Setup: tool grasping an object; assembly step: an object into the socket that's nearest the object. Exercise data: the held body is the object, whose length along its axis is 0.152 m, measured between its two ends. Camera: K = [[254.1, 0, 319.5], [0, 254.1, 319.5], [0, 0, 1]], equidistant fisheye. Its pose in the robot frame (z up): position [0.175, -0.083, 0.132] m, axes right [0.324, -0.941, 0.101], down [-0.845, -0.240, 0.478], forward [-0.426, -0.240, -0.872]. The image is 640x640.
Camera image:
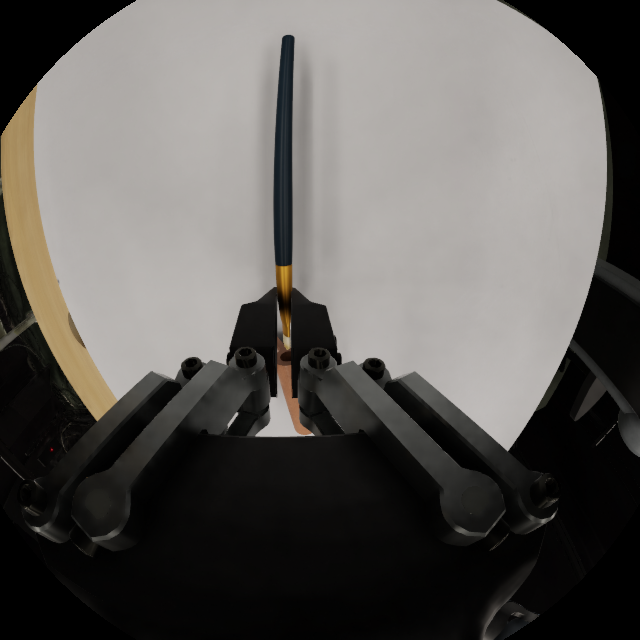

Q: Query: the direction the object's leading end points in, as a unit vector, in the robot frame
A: [-0.95, -0.30, 0.02]

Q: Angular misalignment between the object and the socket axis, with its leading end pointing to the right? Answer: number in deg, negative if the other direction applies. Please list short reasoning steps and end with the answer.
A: Leading end at (287, 349)
50 mm back along its center line: (283, 250)
If it were straight, that would be at (266, 253)
The difference has a component of 17.1 px to the right
At about 2.35 px/mm, that's 17.1 / 2.35 = 7.3 mm
Its back end leans asin(7.3 / 50) = 8° that way, so its leading end points to the left
=> -8

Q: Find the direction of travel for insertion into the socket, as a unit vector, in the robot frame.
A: [-0.90, -0.44, 0.00]

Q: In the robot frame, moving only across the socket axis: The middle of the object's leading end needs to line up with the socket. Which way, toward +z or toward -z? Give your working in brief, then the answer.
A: Move to the right ≈ -0.3 mm, along [0.43, -0.89, -0.14]
Move further from the camera ≈ -1.8 mm, along [-0.06, 0.13, -0.99]
z: -0.3 × -0.14 + -1.8 × -0.99 = 1.8 mm
=> +z

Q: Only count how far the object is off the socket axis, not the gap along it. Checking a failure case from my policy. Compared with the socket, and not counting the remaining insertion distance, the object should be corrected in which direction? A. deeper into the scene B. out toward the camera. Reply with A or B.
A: B

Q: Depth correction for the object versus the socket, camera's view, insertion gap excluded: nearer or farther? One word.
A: nearer
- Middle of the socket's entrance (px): (288, 356)
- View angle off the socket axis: 54°
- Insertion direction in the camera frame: [0.12, 0.86, 0.49]
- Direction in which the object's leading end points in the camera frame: [-0.02, 0.89, 0.46]
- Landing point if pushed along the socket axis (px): (288, 354)
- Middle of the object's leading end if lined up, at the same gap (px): (287, 351)
